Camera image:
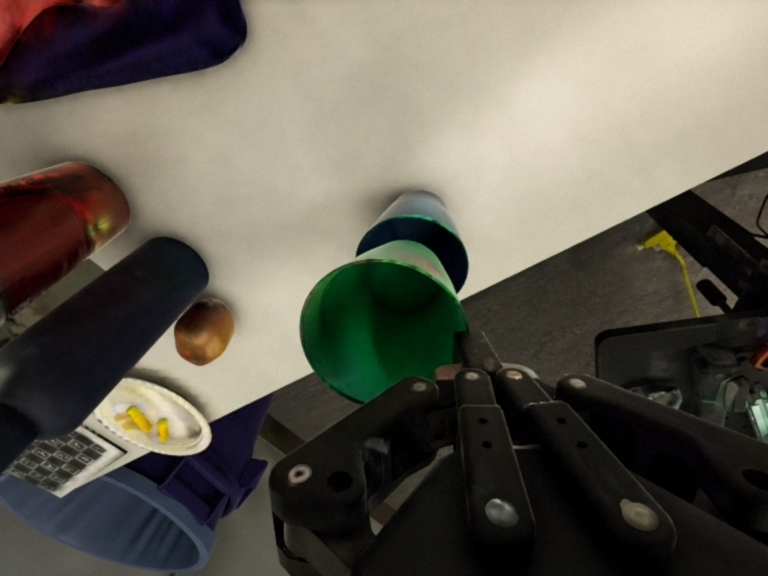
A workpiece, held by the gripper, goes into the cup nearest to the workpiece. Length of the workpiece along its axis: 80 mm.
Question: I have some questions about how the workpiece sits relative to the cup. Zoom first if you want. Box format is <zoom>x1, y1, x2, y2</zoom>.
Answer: <zoom>240, 160, 590, 510</zoom>
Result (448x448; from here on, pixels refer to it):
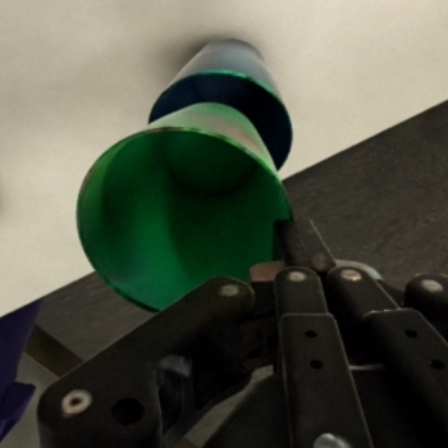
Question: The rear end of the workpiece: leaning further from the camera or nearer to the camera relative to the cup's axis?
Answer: nearer
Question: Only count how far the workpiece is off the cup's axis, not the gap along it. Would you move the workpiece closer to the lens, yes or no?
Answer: No
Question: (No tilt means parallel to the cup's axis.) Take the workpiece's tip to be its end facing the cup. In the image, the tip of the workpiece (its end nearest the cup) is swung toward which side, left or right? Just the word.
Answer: right
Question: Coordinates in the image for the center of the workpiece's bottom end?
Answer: (209, 152)
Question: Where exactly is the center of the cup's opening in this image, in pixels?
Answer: (218, 138)
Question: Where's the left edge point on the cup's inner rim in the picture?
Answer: (149, 127)
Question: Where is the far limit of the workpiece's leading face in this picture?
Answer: (202, 197)
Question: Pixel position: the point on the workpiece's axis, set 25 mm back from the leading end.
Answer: (203, 171)
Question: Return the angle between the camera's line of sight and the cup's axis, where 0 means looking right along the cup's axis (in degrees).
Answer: 32.9
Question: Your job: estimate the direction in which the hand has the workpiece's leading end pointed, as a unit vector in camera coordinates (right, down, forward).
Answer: [0.16, -0.38, 0.91]
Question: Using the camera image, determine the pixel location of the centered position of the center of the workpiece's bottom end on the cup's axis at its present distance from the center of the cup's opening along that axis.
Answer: (215, 160)
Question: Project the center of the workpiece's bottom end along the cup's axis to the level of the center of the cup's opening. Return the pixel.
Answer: (213, 130)
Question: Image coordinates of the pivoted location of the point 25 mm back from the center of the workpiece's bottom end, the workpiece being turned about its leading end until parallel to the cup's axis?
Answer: (204, 182)
